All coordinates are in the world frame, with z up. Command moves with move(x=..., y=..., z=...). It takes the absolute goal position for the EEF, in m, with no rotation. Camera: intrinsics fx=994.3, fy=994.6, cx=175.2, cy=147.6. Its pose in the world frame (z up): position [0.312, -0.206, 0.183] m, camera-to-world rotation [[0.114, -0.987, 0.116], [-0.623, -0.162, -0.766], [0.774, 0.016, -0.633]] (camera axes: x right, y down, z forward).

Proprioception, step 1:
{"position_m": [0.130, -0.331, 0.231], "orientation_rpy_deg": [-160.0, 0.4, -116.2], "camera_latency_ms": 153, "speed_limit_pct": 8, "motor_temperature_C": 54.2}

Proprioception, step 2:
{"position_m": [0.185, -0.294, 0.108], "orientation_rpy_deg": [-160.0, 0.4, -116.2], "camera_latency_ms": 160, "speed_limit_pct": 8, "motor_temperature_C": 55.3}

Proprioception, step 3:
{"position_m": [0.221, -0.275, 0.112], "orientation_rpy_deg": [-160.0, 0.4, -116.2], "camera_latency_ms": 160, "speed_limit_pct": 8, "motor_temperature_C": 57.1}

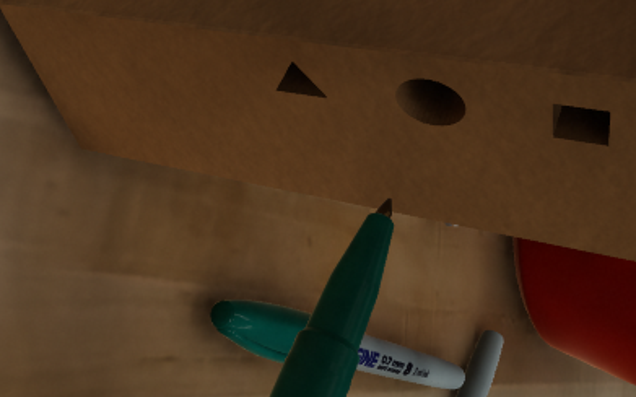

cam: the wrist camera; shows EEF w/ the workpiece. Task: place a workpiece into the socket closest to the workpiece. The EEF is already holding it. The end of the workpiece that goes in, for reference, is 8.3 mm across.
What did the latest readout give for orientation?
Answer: [-160.0, 0.4, -116.2]
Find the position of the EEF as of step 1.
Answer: [0.130, -0.331, 0.231]
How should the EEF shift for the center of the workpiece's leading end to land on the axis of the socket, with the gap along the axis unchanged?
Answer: move(x=0.220, y=-0.277, z=0.111)
